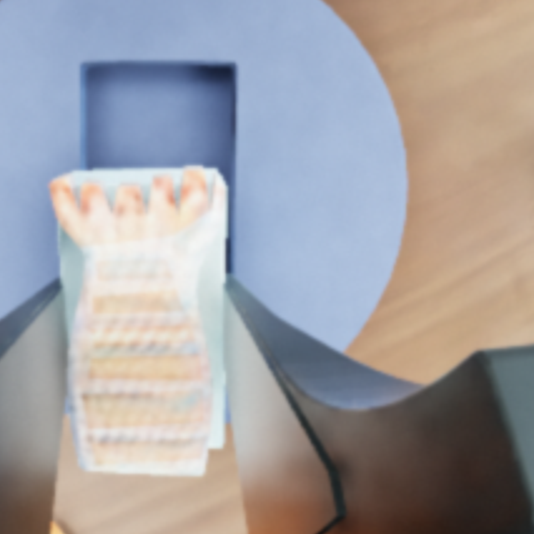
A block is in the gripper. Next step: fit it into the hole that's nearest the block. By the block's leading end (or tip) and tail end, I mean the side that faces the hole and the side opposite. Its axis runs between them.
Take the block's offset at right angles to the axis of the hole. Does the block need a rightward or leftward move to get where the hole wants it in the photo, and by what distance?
Rightward, 3.1 mm
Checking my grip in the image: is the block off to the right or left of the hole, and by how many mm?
Left, 3.1 mm
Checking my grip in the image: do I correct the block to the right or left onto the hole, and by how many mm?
Right, 3.1 mm
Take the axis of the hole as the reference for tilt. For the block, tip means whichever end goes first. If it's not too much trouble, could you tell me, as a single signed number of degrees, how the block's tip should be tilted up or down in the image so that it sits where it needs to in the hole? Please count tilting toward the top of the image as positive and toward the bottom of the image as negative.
-4°
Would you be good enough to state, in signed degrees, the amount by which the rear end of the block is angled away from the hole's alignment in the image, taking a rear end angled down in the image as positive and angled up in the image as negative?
+4°
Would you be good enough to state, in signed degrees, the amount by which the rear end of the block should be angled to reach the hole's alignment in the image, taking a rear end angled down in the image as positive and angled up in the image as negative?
-4°
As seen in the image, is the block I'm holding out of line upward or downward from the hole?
downward
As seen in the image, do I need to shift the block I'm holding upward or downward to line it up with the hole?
upward
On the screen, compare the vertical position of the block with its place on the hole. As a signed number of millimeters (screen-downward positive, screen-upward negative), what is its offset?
+25.3 mm
